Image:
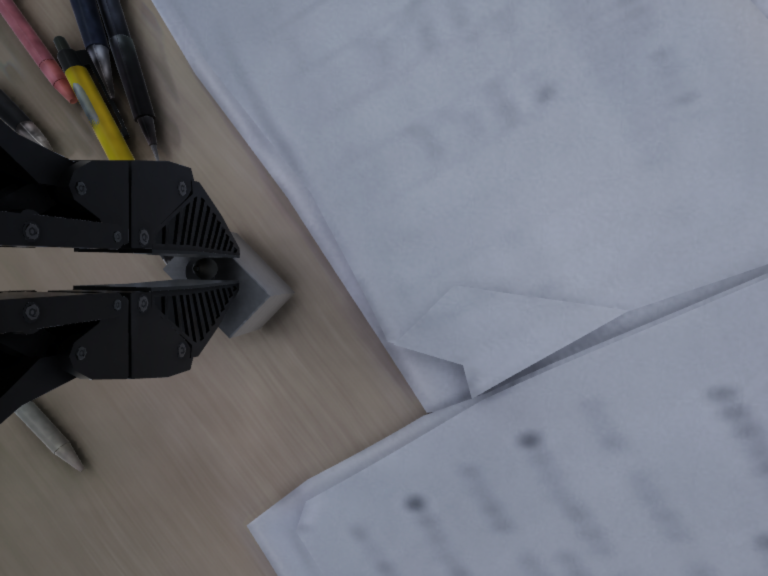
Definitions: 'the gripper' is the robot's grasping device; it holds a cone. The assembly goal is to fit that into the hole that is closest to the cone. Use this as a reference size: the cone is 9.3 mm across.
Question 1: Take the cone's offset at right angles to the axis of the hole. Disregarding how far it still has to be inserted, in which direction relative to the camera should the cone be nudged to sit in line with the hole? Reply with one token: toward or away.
away
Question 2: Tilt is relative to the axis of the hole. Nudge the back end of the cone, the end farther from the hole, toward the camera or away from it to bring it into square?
Away from it
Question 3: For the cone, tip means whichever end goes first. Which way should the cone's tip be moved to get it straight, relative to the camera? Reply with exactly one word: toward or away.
toward
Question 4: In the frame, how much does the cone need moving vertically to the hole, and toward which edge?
1.5 mm, toward the bottom edge
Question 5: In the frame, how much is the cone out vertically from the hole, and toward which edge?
1.5 mm, toward the top edge
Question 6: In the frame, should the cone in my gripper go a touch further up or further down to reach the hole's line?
down
